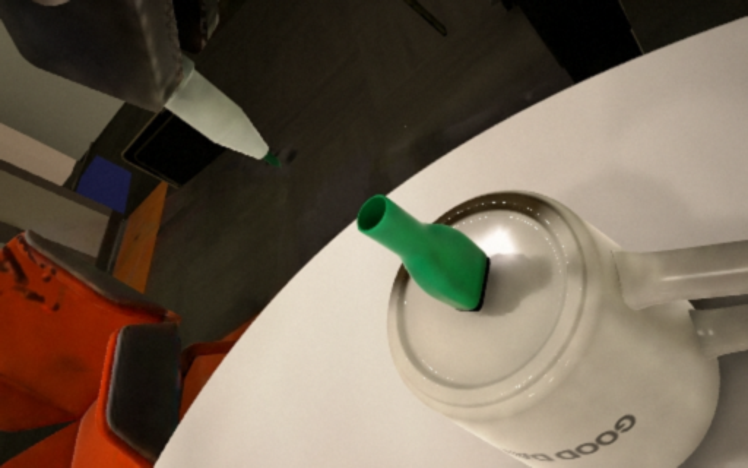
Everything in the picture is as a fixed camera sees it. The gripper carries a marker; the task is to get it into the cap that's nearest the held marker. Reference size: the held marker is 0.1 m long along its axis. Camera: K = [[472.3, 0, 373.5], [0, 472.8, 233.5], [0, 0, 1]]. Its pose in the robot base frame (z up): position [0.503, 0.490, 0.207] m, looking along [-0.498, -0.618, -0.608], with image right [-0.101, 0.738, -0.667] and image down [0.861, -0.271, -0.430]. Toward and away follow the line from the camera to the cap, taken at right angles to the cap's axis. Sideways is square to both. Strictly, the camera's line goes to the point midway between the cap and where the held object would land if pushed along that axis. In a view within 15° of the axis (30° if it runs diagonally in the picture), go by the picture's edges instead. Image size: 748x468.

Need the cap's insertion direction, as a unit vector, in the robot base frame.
[0.00, 0.00, -1.00]
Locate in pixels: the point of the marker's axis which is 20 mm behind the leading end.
(200, 104)
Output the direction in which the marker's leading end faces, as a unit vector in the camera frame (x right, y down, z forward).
[0.64, 0.50, 0.58]
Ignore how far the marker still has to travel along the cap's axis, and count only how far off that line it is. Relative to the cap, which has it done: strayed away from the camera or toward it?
toward
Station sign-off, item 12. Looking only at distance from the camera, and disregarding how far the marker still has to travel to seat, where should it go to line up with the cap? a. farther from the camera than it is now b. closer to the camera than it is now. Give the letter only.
a
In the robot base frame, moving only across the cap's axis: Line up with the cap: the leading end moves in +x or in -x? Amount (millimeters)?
-x, 3.3 mm
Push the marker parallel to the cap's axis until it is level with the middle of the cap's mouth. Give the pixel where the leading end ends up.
(369, 225)
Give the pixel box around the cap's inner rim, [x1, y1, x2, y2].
[358, 196, 386, 230]
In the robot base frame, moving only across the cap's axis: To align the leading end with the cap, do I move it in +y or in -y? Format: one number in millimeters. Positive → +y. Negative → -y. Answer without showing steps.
0.2
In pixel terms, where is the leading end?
(282, 167)
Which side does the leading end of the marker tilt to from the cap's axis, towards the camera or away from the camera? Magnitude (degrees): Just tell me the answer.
towards, 2°
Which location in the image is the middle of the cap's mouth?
(371, 213)
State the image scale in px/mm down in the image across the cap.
4.1
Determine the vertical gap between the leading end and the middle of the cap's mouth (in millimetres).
27.0 mm
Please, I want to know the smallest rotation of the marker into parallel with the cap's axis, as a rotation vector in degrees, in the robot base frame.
[1, 4, 0]
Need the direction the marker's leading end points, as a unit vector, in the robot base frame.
[0.08, -0.02, -1.00]
